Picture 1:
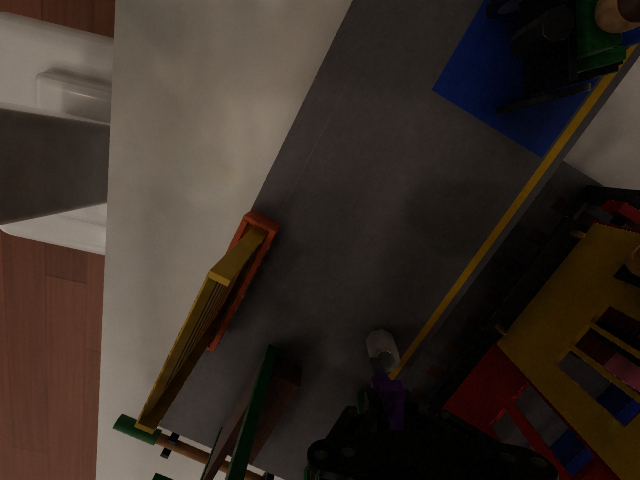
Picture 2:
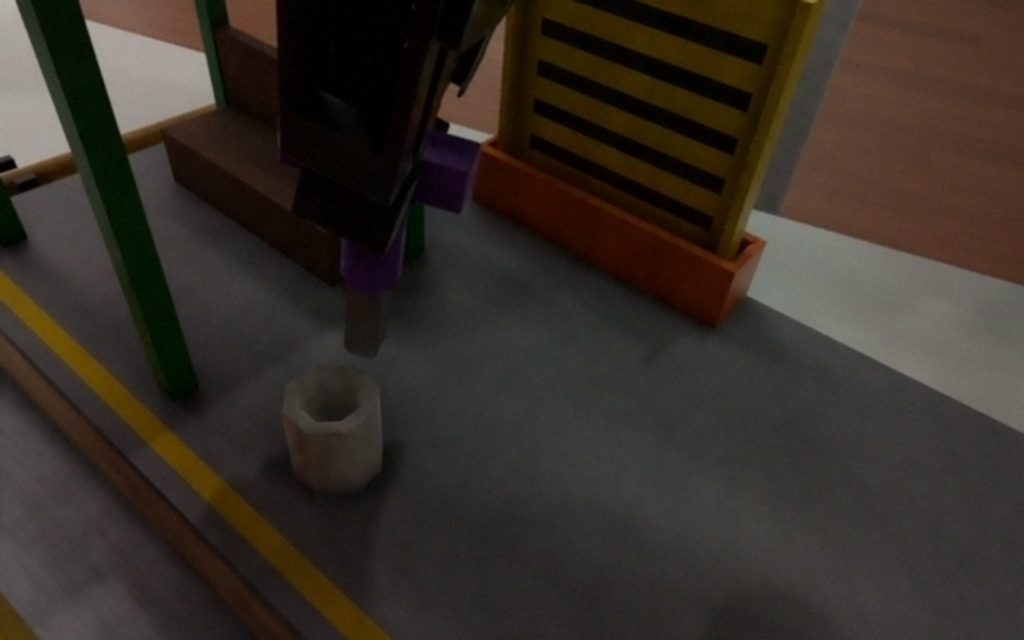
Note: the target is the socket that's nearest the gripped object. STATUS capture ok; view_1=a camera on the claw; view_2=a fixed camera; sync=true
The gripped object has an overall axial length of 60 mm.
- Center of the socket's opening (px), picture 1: (385, 360)
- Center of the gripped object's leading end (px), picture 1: (373, 360)
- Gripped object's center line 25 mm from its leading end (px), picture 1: (380, 381)
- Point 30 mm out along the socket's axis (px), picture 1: (393, 389)
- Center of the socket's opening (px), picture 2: (331, 396)
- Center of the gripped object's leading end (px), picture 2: (364, 349)
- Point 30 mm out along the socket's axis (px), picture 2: (318, 302)
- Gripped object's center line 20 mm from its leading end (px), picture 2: (369, 288)
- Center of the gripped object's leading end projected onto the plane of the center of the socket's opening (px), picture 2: (366, 371)
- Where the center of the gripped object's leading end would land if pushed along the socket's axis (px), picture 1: (372, 353)
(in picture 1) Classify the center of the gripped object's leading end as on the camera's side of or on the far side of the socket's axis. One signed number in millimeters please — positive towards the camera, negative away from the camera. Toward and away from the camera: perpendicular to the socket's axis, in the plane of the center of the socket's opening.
7.8
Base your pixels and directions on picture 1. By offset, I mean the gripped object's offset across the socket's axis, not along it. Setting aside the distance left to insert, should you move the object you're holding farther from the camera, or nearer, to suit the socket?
Farther
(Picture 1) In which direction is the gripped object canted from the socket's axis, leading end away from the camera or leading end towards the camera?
Away
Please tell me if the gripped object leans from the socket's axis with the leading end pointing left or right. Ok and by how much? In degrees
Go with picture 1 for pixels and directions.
3 degrees left
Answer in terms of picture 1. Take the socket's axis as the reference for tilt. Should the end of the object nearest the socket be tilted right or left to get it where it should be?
right
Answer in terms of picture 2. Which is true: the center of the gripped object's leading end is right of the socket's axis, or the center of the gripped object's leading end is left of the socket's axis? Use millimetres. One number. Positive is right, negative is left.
9.0
